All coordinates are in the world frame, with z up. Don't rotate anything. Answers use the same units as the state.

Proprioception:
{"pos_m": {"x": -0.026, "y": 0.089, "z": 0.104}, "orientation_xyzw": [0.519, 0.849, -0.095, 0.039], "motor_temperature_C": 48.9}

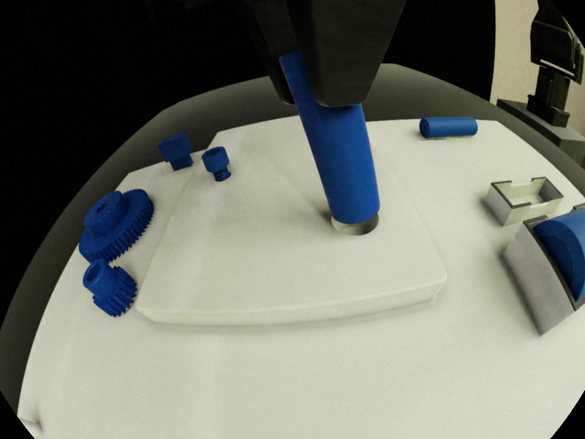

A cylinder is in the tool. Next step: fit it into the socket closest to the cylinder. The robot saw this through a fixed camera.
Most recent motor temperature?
48.9 C

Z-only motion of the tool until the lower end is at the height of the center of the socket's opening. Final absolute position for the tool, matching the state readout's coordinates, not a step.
{"x": -0.026, "y": 0.089, "z": 0.097}
